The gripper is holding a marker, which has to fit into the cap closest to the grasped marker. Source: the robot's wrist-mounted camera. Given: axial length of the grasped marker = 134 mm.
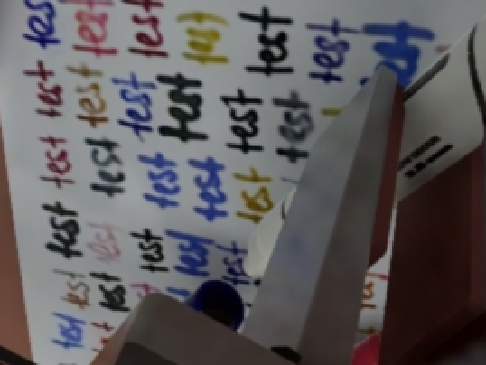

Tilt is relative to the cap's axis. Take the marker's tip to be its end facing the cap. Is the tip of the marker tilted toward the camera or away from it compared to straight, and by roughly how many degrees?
Away from the camera, 16°

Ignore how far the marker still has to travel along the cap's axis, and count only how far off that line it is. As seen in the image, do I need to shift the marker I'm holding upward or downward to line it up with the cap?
downward

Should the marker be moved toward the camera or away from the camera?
away from the camera

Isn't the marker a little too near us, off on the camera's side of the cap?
Yes

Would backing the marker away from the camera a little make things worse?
No
